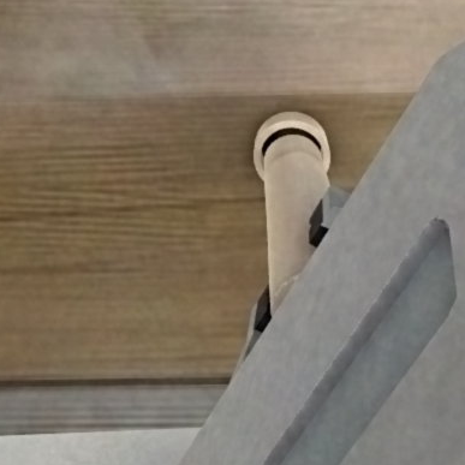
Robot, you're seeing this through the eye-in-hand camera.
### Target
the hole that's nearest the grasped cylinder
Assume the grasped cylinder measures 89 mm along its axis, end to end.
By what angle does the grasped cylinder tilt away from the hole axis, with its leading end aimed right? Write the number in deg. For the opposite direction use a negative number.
-3

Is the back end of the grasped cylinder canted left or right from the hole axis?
Right

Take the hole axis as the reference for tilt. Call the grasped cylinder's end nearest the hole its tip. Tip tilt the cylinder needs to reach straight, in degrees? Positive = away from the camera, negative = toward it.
+5°

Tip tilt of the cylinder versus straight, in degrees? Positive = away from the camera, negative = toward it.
-5°

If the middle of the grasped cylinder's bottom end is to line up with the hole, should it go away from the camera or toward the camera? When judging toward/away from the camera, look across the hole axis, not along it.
Away
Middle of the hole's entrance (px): (291, 157)
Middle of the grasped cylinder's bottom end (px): (292, 160)
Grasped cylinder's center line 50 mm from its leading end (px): (303, 226)
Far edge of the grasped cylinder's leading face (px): (294, 186)
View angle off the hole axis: 25 degrees
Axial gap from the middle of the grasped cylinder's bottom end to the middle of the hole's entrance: 8 mm
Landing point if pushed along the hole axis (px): (292, 154)
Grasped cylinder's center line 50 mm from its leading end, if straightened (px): (296, 217)
